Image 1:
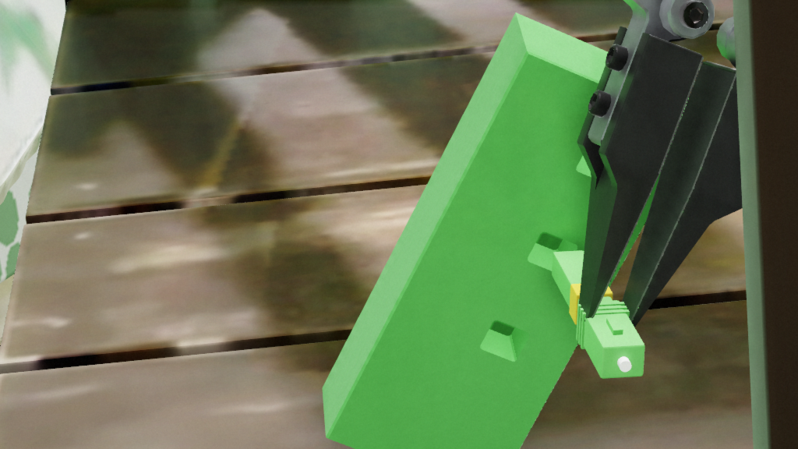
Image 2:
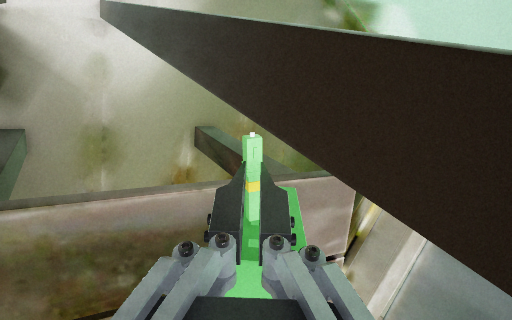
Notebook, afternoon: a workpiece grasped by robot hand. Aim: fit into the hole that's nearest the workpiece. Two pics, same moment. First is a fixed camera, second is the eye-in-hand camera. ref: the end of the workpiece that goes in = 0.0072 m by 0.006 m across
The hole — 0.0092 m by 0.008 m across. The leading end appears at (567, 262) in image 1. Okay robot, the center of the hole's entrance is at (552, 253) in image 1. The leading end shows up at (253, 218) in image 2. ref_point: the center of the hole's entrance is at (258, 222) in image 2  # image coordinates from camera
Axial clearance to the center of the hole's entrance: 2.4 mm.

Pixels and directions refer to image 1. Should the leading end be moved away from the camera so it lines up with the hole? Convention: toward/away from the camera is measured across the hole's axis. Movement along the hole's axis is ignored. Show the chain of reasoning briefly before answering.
Image 1: leading end at (567, 262), hole at (552, 253)
Image 2: leading end at (253, 218), hole at (258, 222)
Let g be the gap along the axis, d the offset away from image 1's camera, and s the offset to the right in image 1
s ≈ 2.6 mm
In image 1 it looks 2.8 mm out along the axis: 0.45 g + 0.89 d = 2.8
In image 2 it looks 2.0 mm out along the axis: 0.89 g + 0.34 d - 0.29 s = 2.0
Solving: g = 2.3 mm, d = 2.0 mm
So: no

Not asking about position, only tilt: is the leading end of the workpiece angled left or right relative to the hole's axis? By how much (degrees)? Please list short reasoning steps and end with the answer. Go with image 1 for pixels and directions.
Leading end at (567, 262)
50 mm back along its center line: (623, 362)
If it were straight, that would be at (598, 372)
The difference has a component of 26.8 px right
At about 4.97 px/mm, that's 26.8 / 4.97 = 5.4 mm
Its tail end leans asin(5.4 / 50) = 6° that way, so its leading end points left
So: left, 6 degrees

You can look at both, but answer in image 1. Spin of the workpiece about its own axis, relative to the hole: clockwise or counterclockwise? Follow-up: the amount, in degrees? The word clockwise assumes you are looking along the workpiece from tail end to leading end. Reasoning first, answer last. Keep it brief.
Across its leading end, its midline runs from (551, 263) to (583, 261)
Matched to the hole, that would run from (553, 257) to (581, 267)
So it's rolled about 24° counterclockwise
So: counterclockwise, 24 degrees

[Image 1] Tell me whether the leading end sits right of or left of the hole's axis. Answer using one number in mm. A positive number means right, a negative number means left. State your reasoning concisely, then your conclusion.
Leading end at (567, 262), hole at (552, 253)
Gap along the axis ≈ 2.4 mm
Pushed straight in, it lands at (566, 257)
Its miss has a component of 11.9 px right
Scale that way ≈ 4.55 px/mm
Offset = 11.9 / 4.55 = 2.6 mm
So: +2.6

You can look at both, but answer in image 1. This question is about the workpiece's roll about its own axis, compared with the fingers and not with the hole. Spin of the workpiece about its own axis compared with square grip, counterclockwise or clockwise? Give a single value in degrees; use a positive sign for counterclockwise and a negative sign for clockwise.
+22
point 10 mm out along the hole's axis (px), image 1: (558, 273)
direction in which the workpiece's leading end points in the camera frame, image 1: [-0.16, -0.39, 0.91]
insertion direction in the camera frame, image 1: [-0.06, -0.43, 0.90]
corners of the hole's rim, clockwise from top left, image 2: (251, 218), (266, 219), (266, 226), (250, 224)
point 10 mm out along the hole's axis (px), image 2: (259, 206)
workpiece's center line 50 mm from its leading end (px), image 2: (252, 136)
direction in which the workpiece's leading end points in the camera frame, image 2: [0.01, 0.93, 0.35]
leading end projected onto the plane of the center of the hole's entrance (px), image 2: (253, 222)

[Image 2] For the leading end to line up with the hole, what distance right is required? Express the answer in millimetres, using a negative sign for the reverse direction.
+3.3
